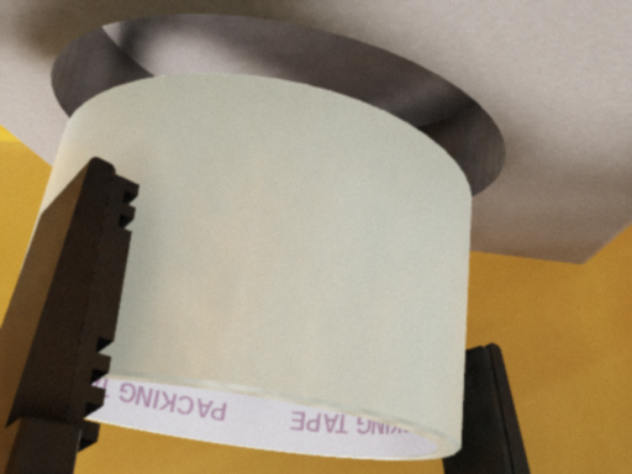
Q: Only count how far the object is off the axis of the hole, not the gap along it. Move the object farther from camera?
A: No
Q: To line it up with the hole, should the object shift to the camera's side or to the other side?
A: the camera's side
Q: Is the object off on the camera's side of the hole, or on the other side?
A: the other side
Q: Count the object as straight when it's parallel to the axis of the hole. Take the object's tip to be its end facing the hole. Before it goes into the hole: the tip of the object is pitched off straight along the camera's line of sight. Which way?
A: Away from the lens
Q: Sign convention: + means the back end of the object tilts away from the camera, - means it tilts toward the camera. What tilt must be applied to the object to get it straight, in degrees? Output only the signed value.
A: +7
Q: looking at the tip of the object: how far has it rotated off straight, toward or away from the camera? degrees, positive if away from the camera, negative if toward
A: +7°
